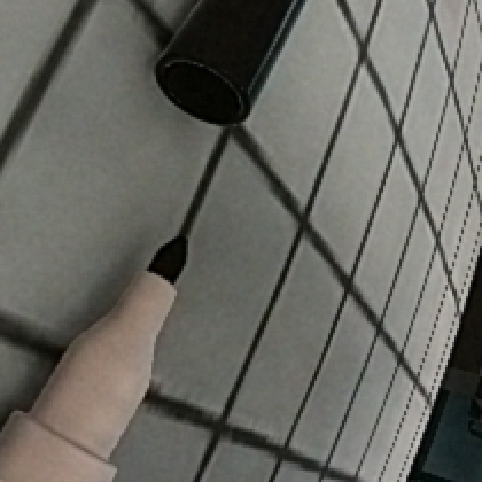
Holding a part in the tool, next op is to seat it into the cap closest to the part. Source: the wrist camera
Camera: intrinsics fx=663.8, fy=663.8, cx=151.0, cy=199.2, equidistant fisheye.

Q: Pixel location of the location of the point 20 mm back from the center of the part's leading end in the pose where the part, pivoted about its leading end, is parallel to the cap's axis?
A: (112, 365)
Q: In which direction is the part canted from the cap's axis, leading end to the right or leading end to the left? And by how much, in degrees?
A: right, 1°
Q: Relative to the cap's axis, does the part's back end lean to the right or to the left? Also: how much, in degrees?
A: left, 1°
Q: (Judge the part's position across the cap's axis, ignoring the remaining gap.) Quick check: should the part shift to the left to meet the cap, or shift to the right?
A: It should shift to the left.
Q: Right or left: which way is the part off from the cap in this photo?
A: It's off to the right.
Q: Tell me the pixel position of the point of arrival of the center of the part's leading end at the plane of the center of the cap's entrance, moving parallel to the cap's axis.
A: (236, 139)
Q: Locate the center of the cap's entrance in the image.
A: (200, 93)
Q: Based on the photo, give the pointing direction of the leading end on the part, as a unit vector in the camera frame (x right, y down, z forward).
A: [0.48, -0.80, 0.35]
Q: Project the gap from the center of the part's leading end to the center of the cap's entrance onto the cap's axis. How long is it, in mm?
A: 17.6 mm
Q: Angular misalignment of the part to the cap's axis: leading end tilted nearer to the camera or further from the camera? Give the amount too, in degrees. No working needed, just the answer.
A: nearer, 1°
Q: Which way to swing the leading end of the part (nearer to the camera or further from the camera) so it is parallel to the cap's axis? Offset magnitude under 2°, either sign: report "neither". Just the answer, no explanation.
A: neither
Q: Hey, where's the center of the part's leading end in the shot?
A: (182, 238)
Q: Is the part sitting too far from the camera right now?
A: Yes
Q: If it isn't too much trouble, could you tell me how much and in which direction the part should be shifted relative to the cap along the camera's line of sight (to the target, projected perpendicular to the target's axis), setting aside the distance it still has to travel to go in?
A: 6.5 mm toward the camera
